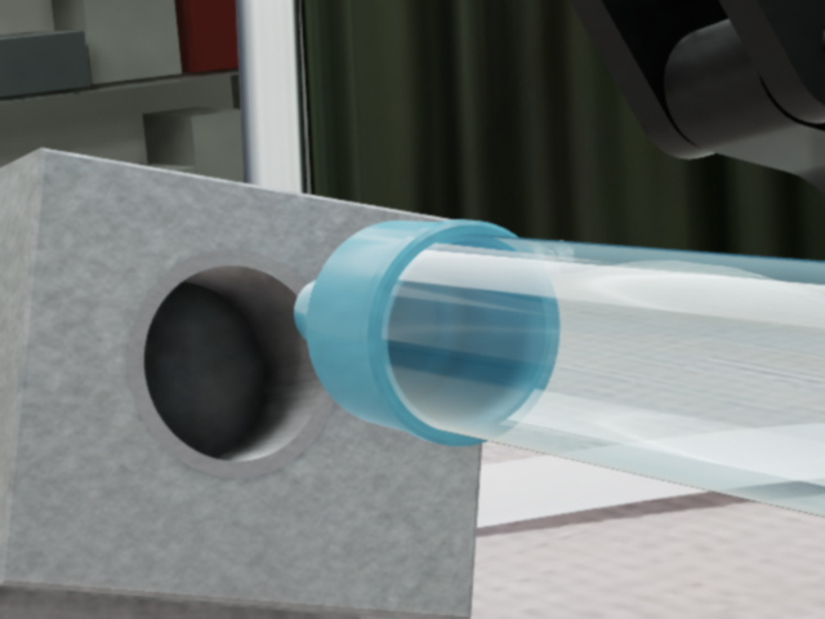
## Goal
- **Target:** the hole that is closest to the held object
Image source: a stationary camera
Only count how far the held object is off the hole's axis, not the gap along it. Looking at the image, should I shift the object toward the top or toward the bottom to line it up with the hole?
Shift it toward the bottom of the image.

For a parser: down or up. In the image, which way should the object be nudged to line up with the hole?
down

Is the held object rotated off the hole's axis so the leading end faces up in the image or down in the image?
Up

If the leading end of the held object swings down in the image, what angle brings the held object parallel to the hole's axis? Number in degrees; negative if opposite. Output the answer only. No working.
10

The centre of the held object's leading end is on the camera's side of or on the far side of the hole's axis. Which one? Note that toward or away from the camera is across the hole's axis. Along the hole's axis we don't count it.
Far side

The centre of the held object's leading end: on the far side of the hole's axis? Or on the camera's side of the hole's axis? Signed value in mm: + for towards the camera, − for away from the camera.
-5.9

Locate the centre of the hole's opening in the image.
(235, 363)

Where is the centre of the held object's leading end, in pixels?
(321, 311)

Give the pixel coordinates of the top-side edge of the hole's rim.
(215, 267)

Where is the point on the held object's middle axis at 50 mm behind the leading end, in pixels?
(476, 335)

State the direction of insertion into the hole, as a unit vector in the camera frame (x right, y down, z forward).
[-0.47, 0.10, 0.87]

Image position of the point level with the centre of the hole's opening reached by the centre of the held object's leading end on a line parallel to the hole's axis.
(258, 326)
